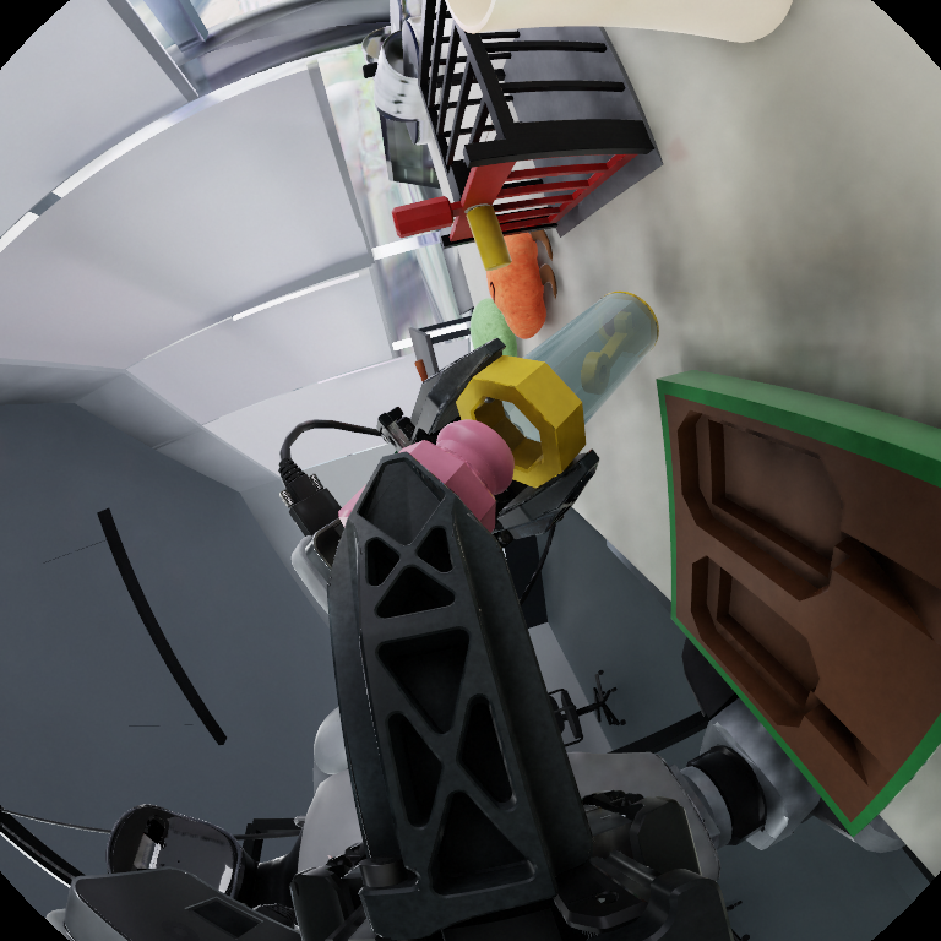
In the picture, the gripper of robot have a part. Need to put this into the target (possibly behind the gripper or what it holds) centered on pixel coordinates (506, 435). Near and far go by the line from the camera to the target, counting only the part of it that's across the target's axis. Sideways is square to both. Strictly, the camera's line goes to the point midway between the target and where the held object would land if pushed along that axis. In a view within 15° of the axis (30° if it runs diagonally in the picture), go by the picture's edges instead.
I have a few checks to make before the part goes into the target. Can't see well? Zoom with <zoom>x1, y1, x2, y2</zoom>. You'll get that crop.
<zoom>410, 360, 630, 580</zoom>
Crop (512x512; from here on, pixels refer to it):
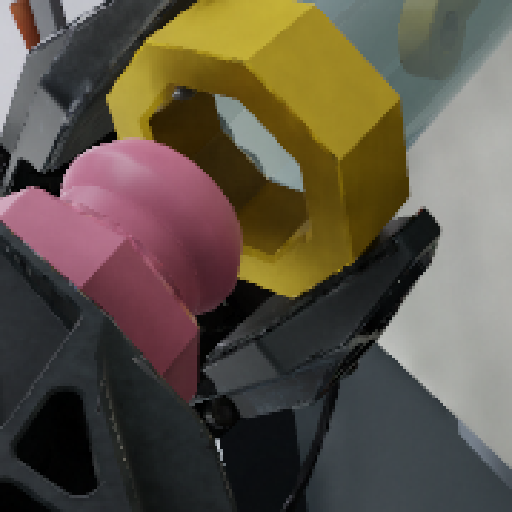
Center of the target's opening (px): x=223, y=176
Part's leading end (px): x=171, y=206
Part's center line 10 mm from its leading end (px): x=117, y=266
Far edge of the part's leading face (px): x=138, y=237
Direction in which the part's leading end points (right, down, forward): [0.58, -0.65, 0.49]
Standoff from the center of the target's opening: 12 mm
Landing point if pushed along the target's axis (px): x=234, y=148
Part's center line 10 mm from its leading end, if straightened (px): x=111, y=261
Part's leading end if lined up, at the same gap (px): x=162, y=232
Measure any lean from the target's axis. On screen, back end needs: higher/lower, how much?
Higher, 5°
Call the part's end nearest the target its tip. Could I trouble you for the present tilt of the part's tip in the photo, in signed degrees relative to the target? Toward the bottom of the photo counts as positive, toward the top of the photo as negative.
-5°
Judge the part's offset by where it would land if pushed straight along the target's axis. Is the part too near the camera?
Yes
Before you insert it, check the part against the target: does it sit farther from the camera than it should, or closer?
Closer
